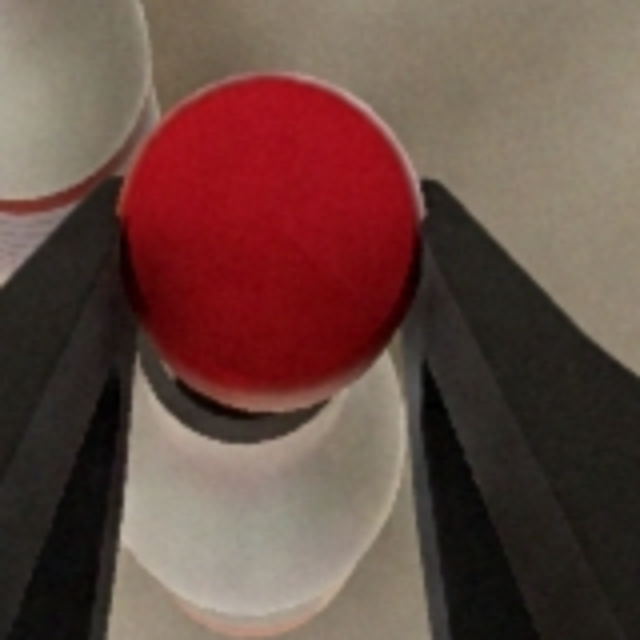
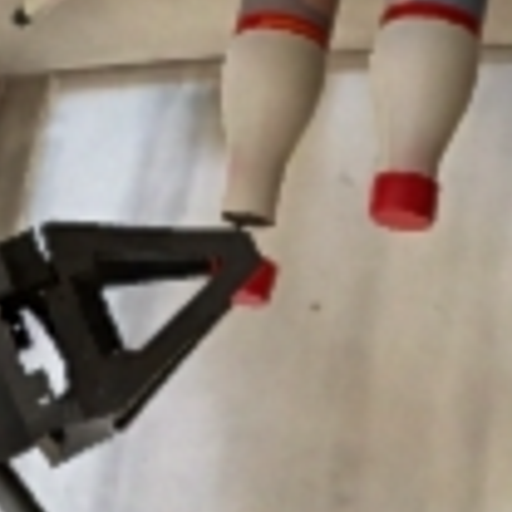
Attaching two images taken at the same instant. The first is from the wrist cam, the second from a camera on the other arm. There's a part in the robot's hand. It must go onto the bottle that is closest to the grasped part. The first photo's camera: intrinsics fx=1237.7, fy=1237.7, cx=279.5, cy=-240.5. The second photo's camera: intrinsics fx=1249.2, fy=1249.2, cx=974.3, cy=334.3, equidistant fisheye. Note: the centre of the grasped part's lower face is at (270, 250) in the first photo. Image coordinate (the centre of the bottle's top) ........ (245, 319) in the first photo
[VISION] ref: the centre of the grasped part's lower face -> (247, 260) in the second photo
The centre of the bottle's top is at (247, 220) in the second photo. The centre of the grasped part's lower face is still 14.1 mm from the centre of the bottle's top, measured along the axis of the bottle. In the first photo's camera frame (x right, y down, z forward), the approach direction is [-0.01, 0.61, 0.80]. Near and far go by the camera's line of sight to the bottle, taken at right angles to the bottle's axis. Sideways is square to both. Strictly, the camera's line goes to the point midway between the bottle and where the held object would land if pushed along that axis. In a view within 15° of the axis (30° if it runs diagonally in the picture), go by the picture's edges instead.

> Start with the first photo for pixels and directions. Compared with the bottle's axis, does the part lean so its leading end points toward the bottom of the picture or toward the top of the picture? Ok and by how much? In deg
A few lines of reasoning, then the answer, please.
Leading end at (270, 250)
10 mm back along its center line: (271, 230)
If it were straight, that would be at (270, 215)
The difference has a component of 15.2 px toward the bottom of the picture
At about 12.58 px/mm, that's 15.2 / 12.58 = 1.2 mm
Its tail end leans asin(1.2 / 10) = 7° that way, so its leading end points toward the top of the picture
=> Up, 7°

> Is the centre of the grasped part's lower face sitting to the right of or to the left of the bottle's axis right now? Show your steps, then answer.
Leading end at (270, 250), bottle at (245, 319)
Gap along the axis ≈ 14.1 mm
Pushed straight on, it lands at (269, 293)
Its miss has a component of 23.8 px right
Scale that way ≈ 10.38 px/mm
Offset = 23.8 / 10.38 = 2.3 mm
=> Right

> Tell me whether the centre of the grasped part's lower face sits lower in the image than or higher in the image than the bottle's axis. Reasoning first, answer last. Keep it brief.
Leading end at (270, 250), bottle at (245, 319)
Gap along the axis ≈ 14.1 mm
Pushed straight on, it lands at (269, 293)
Its miss has a component of 26.7 px toward the top of the picture
Scale that way ≈ 11.03 px/mm
Offset = 26.7 / 11.03 = 2.4 mm
=> Higher
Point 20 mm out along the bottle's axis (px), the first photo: (242, 260)
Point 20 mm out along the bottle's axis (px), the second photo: (239, 273)
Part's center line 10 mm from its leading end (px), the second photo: (240, 286)
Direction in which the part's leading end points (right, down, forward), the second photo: [0.09, -0.95, 0.31]
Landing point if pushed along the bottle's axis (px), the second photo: (253, 223)
